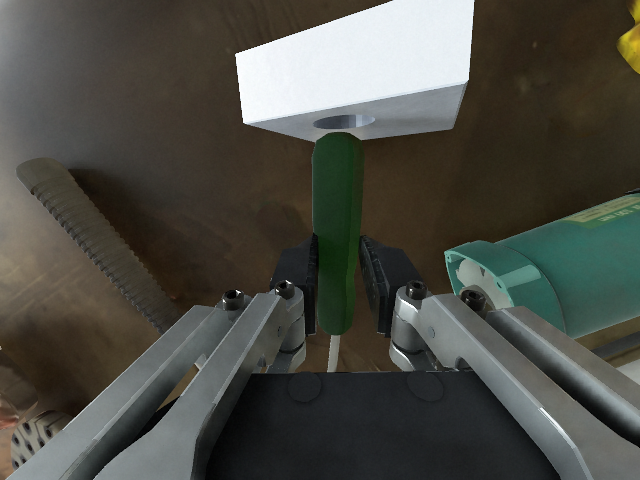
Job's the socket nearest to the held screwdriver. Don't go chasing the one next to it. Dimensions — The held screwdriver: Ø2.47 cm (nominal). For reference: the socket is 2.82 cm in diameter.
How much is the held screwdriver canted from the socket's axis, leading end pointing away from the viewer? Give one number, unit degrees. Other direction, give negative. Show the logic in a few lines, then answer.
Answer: If it were straight, the held screwdriver would be seen about 81° from end-on
It's seen about 78° from end-on
Its rear end leans 81 - 78 = 3° toward the viewer, so its leading end points away from the viewer
Answer: 3

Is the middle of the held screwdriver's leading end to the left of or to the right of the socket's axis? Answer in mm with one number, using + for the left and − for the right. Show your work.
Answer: Leading end at [339, 134], socket at [343, 122]
Gap along the axis ≈ 4.8 mm
Pushed straight in, it lands at [338, 123]
Its miss has a component of 4.3 px to the left
Scale that way ≈ 2.21 px/mm
Offset = 4.3 / 2.21 = 1.9 mm
Answer: 1.9

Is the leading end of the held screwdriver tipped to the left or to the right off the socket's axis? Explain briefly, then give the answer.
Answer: Leading end at [339, 134]
50 mm back along its center line: [335, 241]
If it were straight, that would be at [342, 240]
The difference has a component of 7.8 px to the left
At about 2.0 px/mm, that's 7.8 / 2.0 = 3.9 mm
Its rear end leans asin(3.9 / 50) = 4° that way, so its leading end points to the right
Answer: Right

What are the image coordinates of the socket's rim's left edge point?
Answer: [312, 125]

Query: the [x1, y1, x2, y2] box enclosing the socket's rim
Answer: [312, 114, 375, 129]

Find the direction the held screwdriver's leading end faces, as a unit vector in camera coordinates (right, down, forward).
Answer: [0.03, -0.98, -0.18]

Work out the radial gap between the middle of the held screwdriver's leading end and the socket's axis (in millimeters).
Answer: 2.0
